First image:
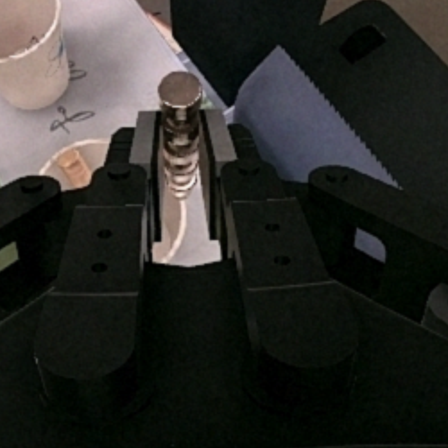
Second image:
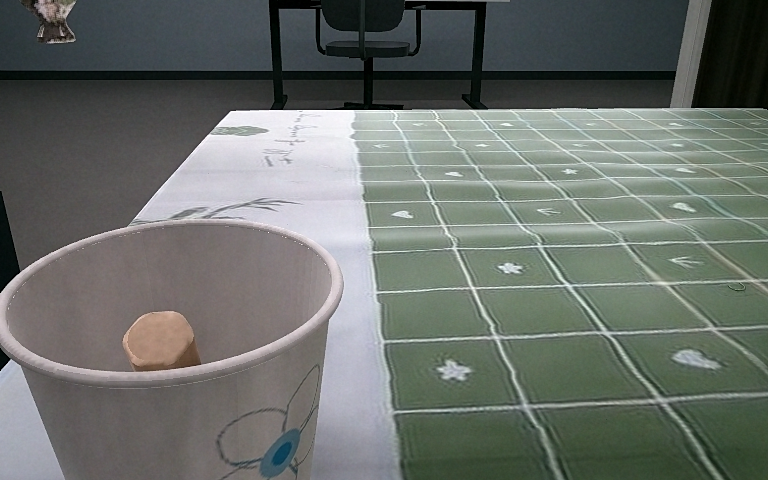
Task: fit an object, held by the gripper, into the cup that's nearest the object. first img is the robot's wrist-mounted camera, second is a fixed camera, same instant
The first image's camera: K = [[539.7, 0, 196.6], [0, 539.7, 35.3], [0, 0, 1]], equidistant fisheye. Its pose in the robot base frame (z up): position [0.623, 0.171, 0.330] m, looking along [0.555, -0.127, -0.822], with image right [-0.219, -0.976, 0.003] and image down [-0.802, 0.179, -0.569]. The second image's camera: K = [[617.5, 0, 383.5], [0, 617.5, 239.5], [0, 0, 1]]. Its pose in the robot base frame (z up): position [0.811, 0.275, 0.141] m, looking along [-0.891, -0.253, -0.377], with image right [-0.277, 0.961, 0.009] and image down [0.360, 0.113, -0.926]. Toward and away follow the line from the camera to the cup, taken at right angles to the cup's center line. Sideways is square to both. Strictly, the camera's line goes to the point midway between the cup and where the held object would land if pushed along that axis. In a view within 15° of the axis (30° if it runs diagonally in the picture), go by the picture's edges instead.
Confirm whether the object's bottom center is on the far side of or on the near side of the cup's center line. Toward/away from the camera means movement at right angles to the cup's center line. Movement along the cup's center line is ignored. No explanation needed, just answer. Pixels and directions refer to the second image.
Far side
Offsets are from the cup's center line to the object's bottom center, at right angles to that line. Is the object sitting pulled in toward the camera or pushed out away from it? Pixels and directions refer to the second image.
Pushed out away from the camera, 33.4 mm.
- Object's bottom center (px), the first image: (181, 190)
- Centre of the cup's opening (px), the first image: (104, 209)
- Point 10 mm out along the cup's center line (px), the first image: (101, 203)
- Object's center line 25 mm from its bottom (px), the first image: (181, 167)
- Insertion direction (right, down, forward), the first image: [0.00, 0.57, 0.82]
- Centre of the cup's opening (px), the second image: (182, 276)
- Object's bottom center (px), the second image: (57, 41)
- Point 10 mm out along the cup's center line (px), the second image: (177, 235)
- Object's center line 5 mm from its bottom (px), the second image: (52, 18)
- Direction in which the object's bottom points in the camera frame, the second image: [0.02, 0.92, 0.39]
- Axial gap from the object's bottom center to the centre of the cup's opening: 48.2 mm
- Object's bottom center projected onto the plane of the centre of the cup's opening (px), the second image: (92, 236)
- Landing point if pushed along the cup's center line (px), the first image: (183, 222)
